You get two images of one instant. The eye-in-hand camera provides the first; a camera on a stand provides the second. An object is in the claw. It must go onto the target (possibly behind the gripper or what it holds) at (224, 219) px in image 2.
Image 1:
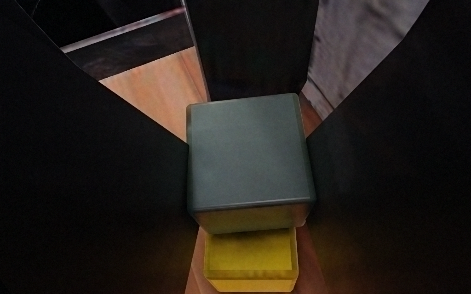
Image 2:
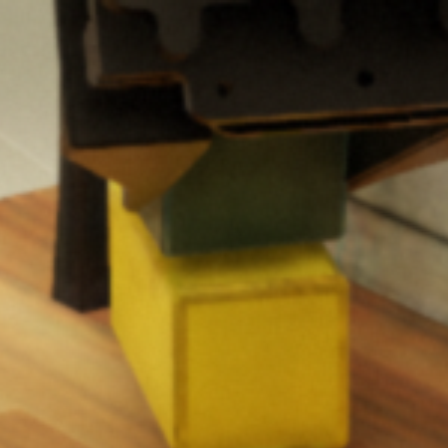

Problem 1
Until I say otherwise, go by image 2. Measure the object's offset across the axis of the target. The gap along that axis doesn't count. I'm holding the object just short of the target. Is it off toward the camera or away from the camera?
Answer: It's off toward the camera.
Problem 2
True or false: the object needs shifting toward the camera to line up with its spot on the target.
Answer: False
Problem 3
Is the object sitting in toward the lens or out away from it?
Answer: in
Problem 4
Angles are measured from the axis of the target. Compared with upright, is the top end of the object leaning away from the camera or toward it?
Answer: toward
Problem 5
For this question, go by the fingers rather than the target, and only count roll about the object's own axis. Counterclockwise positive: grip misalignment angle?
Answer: +2°
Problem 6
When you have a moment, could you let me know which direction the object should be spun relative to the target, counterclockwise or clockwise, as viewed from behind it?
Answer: Clockwise
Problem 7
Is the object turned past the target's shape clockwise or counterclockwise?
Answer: counterclockwise
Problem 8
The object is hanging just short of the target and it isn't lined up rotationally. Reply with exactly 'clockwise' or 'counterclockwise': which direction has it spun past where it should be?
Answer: counterclockwise
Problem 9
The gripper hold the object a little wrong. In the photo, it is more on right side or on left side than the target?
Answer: Right side
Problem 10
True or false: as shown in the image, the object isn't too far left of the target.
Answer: True
